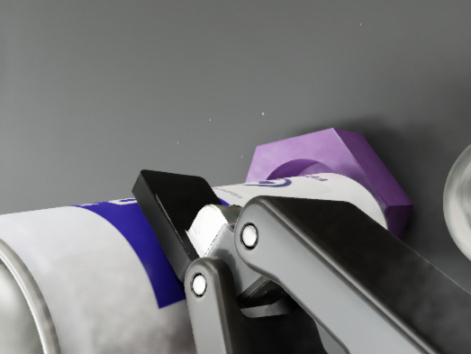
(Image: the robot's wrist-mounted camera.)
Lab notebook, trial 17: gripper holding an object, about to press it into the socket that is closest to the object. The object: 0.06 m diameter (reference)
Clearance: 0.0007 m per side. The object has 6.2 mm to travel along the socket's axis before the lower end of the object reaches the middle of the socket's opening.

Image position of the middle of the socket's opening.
(301, 217)

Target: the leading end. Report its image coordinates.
(333, 233)

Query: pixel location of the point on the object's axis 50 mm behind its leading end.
(276, 253)

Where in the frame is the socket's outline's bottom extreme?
(306, 276)

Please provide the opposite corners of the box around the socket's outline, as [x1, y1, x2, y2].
[255, 158, 353, 276]

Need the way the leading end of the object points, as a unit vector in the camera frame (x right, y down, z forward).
[0.53, -0.10, 0.84]

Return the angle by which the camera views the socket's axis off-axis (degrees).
33 degrees

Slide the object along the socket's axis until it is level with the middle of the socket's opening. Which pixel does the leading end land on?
(339, 232)

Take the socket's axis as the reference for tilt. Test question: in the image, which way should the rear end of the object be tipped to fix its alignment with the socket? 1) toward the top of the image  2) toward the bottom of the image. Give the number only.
1

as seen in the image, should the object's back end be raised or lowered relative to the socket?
it should be raised.

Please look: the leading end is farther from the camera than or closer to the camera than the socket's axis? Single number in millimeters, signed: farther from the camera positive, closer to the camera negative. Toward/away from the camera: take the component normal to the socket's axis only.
-22

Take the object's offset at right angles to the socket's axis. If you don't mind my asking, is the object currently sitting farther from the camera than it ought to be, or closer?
closer

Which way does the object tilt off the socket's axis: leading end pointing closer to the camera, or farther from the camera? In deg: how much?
Farther, 1 degree

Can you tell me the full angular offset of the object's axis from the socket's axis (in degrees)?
6 degrees
